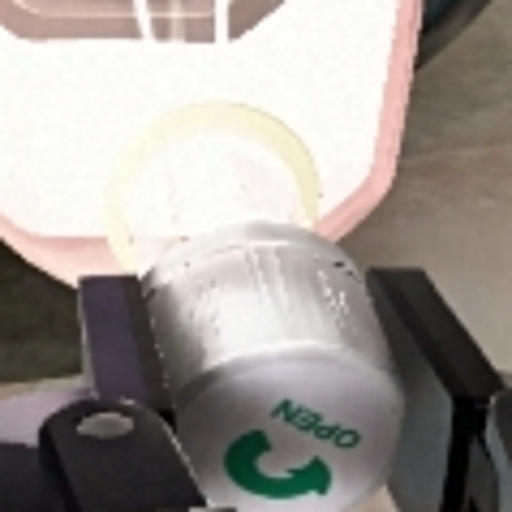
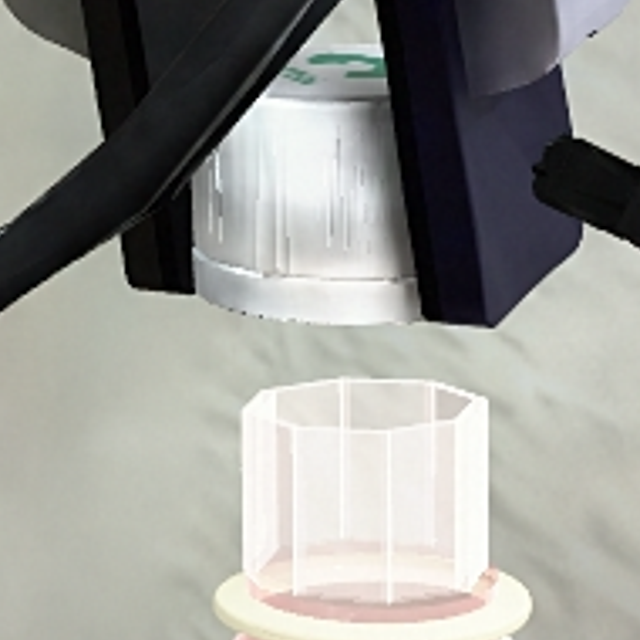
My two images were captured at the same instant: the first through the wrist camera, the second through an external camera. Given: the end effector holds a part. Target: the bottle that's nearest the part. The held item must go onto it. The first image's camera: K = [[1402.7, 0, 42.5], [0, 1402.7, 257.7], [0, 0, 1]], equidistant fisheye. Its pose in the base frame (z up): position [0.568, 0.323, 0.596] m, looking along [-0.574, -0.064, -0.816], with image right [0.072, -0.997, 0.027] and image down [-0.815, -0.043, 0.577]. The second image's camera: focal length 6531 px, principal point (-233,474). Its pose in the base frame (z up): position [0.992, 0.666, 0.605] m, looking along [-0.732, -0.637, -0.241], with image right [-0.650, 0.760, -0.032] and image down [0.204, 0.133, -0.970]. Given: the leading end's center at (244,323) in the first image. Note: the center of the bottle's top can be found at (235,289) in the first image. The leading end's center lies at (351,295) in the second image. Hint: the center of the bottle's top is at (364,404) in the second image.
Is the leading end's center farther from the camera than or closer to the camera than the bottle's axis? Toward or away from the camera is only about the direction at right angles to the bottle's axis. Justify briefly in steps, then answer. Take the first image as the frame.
The first image: leading end at (244,323), bottle at (235,289)
The second image: leading end at (351,295), bottle at (364,404)
Let g be the gap along the axis, d the offset away from the first image's camera, and s the offset to the right in the first image
s ≈ 0.1 mm
In the first image it looks 4.3 mm out along the axis: 0.61 g + 0.79 d = 4.3
In the second image it looks 11.0 mm out along the axis: 0.97 g + 0.22 d + 0.07 s = 11.0
Solving: g = 12.2 mm, d = -4.0 mm
Answer: closer
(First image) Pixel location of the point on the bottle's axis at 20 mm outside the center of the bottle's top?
(257,387)
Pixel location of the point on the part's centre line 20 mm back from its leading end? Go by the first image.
(270,431)
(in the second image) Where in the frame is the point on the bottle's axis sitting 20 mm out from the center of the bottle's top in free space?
(362,212)
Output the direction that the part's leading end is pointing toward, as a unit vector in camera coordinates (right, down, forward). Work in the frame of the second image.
[0.04, 0.97, 0.24]
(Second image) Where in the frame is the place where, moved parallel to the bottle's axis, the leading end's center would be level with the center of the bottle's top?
(352,413)
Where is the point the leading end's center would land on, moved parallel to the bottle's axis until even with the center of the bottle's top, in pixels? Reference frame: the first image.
(230,266)
